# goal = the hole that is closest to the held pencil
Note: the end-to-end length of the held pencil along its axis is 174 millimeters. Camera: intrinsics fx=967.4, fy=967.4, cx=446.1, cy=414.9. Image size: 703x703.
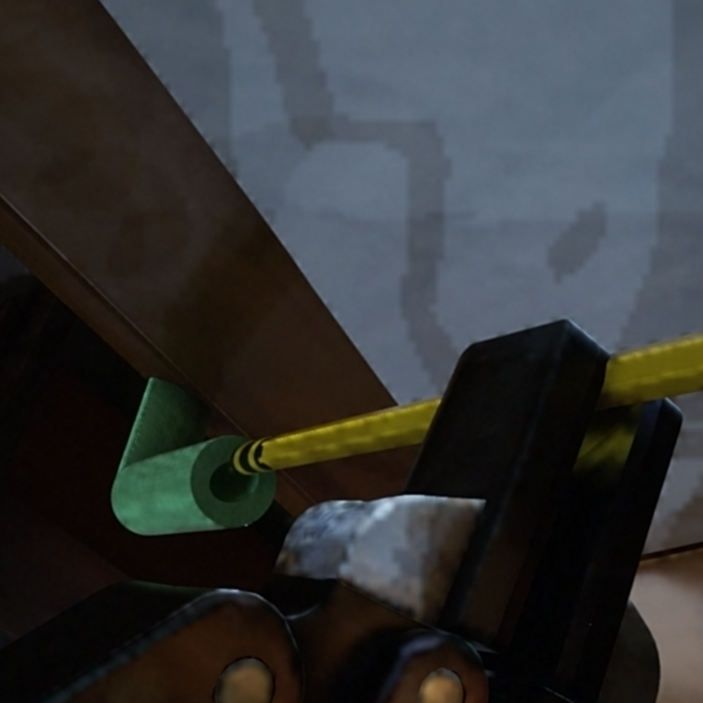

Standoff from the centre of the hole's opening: 7.6 mm
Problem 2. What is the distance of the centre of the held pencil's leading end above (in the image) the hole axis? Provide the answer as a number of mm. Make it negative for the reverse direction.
3.6
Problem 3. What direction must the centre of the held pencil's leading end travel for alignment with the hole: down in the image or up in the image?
Down
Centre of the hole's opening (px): [234, 481]
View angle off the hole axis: 23 degrees
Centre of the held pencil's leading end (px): [246, 460]
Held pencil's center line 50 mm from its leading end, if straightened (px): [377, 431]
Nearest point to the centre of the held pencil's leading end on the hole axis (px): [249, 478]
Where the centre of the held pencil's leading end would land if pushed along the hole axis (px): [231, 463]
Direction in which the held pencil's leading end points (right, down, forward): [-0.59, 0.13, 0.79]
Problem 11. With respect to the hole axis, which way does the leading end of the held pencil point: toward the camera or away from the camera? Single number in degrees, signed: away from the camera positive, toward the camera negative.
-1
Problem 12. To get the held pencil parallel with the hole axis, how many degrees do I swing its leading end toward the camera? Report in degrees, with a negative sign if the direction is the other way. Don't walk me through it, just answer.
-1
